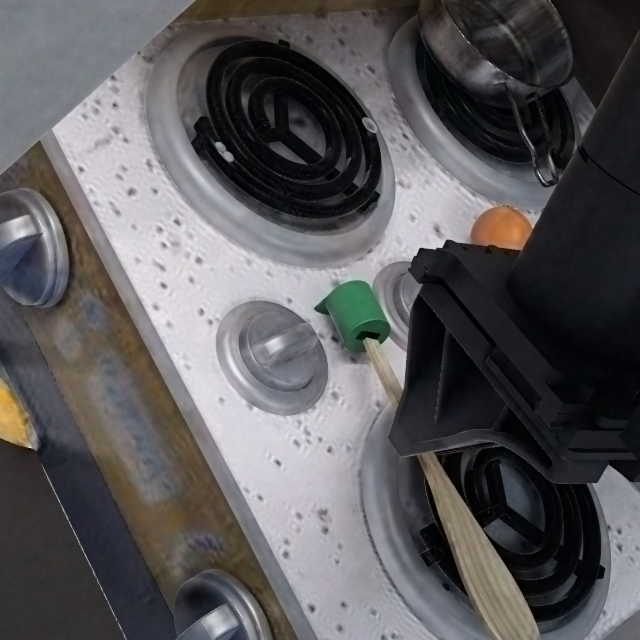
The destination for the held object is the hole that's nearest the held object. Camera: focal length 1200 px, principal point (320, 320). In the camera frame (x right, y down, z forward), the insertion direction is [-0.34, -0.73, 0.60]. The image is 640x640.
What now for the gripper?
Twist the held object 5° counterclockwise, as seen from its rear end. Then guide it straight in.
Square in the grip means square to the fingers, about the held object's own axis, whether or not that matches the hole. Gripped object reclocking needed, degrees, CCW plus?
+12°
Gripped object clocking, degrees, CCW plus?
-12°
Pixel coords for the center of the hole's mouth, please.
(367, 336)
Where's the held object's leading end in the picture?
(370, 340)
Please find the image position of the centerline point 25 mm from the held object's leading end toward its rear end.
(391, 384)
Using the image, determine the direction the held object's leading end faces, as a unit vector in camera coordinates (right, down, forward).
[-0.33, -0.73, 0.60]
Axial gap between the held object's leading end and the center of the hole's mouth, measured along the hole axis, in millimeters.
2.9 mm
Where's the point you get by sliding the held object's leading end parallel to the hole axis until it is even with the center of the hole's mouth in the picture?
(368, 336)
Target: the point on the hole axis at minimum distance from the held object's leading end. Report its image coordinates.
(370, 341)
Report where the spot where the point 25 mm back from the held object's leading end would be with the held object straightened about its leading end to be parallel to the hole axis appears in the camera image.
(392, 384)
